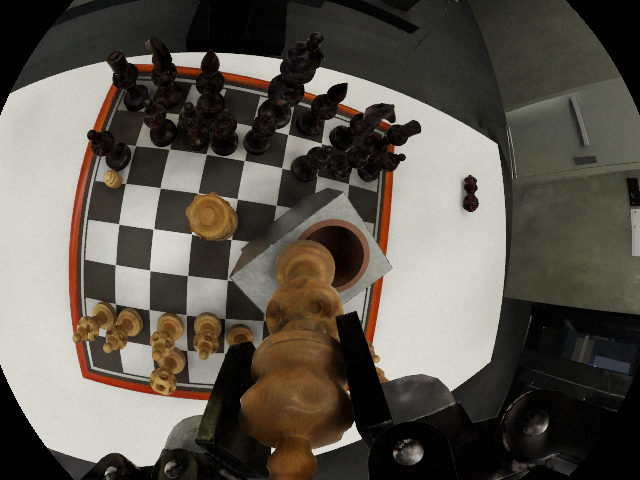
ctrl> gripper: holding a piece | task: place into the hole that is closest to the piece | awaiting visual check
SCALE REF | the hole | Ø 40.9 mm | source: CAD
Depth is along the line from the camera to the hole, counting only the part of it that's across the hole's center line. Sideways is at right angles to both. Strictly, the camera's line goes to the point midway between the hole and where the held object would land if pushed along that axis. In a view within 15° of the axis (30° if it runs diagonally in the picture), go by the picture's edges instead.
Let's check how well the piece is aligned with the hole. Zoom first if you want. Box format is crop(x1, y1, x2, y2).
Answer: crop(140, 150, 470, 480)
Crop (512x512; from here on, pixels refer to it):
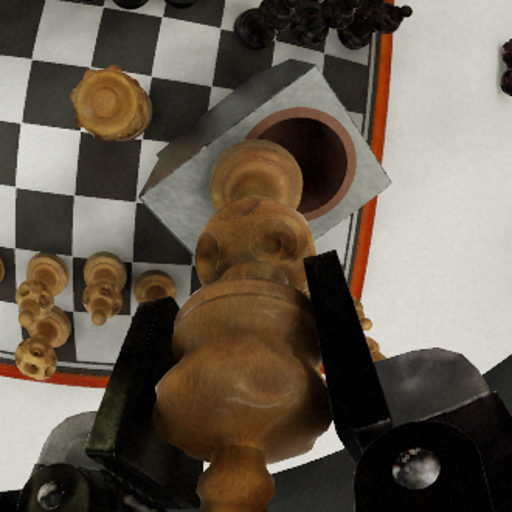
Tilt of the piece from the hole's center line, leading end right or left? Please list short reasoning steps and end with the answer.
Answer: Leading end at [255, 182]
50 mm back along its center line: [257, 253]
If it were straight, that would be at [272, 251]
The difference has a component of 14.9 px left
At about 3.79 px/mm, that's 14.9 / 3.79 = 3.9 mm
Its tail end leans asin(3.9 / 50) = 4° that way, so its leading end points right
Answer: right
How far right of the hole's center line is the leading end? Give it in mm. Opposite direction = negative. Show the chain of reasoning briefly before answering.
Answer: Leading end at [255, 182], hole at [298, 168]
Gap along the axis ≈ 2.5 mm
Pushed straight in, it lands at [255, 180]
Its miss has a component of 44.4 px left
Scale that way ≈ 2.54 px/mm
Offset = 44.4 / 2.54 = 17.5 mm
Answer: -17.5
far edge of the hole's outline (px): [314, 210]
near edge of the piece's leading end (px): [238, 141]
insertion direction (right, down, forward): [-0.15, -0.25, 0.96]
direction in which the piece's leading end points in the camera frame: [-0.07, -0.26, 0.96]
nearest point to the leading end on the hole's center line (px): [299, 170]
